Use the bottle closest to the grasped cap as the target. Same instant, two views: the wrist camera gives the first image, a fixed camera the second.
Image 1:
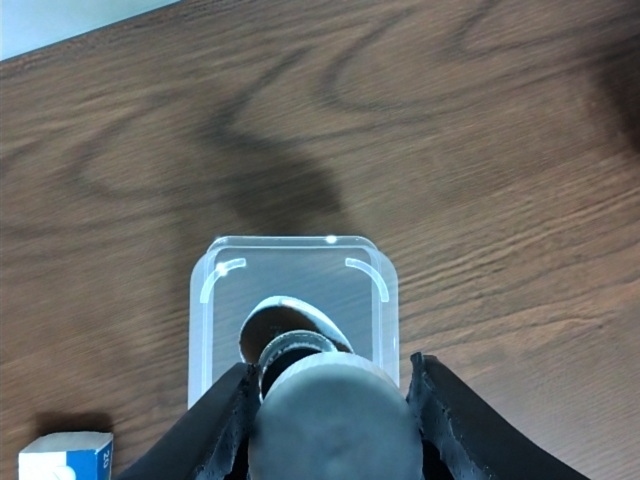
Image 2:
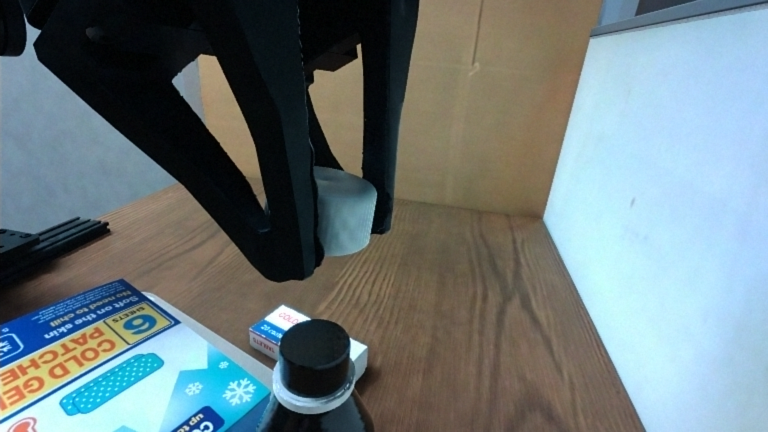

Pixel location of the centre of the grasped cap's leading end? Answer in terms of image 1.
(334, 428)

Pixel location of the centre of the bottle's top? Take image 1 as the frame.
(301, 389)

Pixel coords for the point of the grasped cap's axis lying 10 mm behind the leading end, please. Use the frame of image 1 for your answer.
(334, 445)

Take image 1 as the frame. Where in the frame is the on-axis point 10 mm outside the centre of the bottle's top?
(302, 399)

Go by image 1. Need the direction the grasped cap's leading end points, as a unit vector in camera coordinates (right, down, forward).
[0.03, 0.11, 0.99]

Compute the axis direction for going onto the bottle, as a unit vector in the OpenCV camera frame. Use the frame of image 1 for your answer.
[-0.06, 0.05, 1.00]

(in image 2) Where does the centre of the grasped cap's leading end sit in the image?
(317, 231)

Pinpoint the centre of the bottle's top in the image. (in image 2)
(315, 340)

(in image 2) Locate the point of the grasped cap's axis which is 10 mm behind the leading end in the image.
(321, 198)

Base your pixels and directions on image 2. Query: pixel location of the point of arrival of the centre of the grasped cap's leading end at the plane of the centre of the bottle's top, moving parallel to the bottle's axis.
(315, 355)

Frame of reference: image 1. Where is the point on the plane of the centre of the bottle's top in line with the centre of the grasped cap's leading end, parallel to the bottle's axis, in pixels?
(319, 372)

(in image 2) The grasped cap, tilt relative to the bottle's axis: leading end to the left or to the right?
Left

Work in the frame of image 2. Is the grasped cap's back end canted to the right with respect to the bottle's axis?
Yes

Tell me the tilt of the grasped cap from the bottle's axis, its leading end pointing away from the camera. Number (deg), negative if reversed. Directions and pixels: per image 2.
-1

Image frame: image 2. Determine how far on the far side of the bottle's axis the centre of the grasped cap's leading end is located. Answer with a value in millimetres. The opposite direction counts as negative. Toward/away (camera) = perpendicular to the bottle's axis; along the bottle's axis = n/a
-7.2

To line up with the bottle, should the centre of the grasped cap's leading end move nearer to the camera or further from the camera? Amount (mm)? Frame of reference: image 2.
7.2 mm further

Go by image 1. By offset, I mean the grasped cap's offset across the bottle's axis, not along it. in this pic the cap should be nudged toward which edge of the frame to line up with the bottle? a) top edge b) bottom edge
b

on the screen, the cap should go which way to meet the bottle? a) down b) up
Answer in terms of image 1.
a

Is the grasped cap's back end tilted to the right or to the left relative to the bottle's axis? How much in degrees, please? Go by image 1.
5° left
